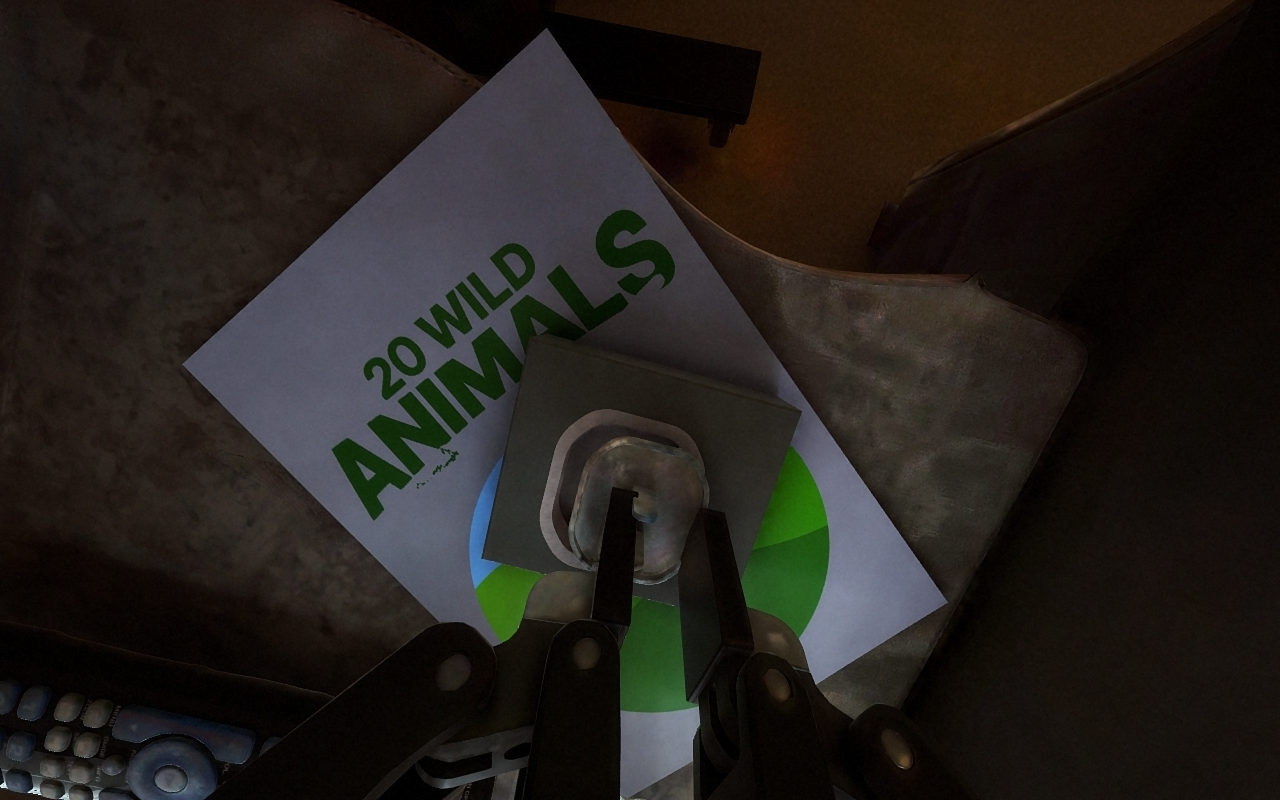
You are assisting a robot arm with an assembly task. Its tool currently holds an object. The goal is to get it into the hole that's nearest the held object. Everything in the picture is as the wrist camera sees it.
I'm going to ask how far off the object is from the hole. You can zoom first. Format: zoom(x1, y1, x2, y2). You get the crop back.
zoom(450, 260, 800, 610)
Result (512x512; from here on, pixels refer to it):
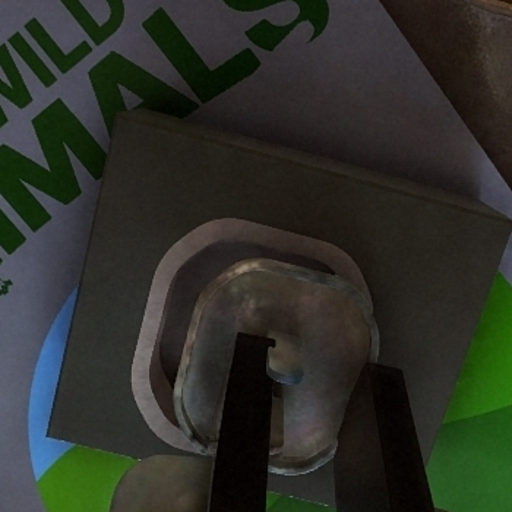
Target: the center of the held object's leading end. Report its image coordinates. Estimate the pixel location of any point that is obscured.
(275, 364)
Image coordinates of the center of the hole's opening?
(250, 349)
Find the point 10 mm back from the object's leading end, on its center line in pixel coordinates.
(275, 392)
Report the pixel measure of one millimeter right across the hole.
5.1
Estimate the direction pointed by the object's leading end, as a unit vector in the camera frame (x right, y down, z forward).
[0.00, -0.21, 0.98]
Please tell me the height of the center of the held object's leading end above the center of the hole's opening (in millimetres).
7
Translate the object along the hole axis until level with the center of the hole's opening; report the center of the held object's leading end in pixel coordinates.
(275, 348)
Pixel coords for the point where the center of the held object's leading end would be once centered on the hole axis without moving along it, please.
(248, 365)
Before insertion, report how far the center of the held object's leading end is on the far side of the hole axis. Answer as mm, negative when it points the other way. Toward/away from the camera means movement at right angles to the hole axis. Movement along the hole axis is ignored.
-1
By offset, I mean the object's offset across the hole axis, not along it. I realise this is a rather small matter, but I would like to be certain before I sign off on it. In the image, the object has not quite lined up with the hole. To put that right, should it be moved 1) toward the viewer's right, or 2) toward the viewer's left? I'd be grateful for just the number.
2
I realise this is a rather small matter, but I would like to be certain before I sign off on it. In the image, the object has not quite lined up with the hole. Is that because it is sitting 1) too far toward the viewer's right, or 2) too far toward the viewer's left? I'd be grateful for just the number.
1
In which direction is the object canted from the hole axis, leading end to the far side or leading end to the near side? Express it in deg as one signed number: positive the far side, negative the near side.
-1
